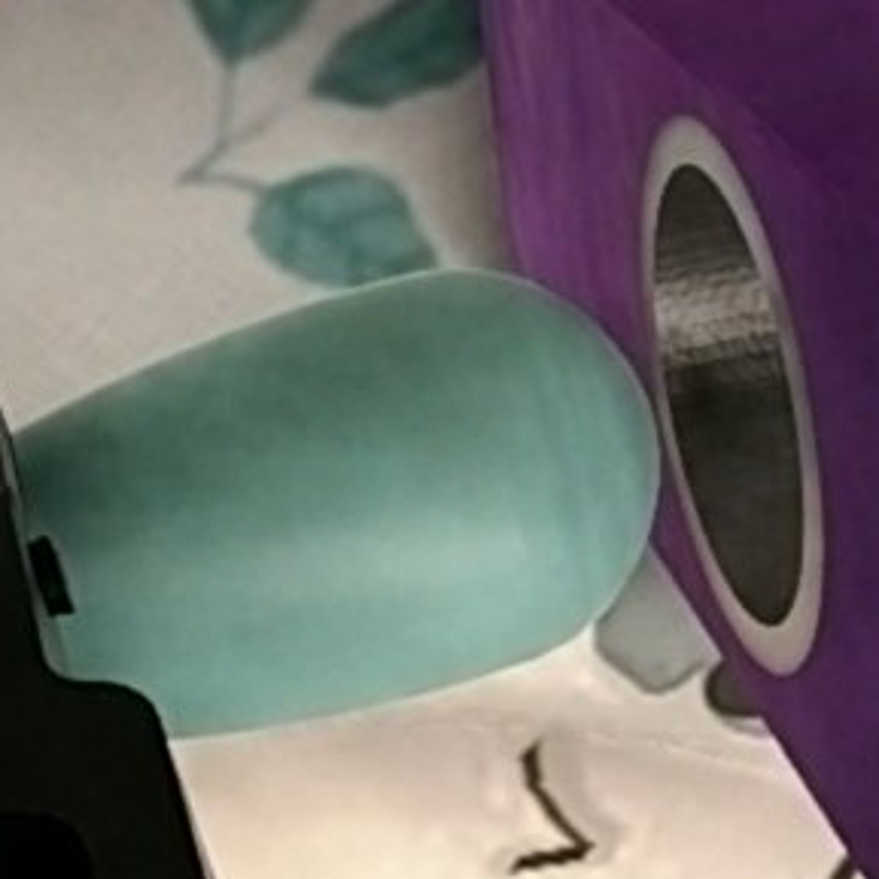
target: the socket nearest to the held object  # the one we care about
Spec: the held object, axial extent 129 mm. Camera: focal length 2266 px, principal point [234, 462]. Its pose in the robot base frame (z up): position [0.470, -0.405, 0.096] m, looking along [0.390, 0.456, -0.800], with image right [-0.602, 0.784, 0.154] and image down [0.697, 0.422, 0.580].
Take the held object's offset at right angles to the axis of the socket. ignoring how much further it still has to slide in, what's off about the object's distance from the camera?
it's too close

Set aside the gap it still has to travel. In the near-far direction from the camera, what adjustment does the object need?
Move it farther from the camera.

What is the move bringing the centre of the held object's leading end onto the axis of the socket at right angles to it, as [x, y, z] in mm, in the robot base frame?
[0.8, 0.8, -1.7]

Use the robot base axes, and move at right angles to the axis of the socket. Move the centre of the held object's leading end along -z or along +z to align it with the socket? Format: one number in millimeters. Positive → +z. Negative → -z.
-1.7

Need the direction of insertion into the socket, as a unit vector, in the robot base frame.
[-0.71, 0.70, 0.00]

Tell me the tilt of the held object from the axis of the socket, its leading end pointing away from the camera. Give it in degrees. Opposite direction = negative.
0

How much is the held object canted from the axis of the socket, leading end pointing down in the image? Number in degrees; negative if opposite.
-5
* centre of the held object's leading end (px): [647, 414]
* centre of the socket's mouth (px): [723, 397]
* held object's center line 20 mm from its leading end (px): [412, 485]
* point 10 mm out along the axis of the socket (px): [604, 421]
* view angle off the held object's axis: 78°
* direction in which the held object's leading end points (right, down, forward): [0.96, -0.29, 0.04]

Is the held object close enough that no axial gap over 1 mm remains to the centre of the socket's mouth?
no
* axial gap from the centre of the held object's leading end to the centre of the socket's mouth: 6.9 mm
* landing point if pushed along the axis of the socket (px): [729, 397]
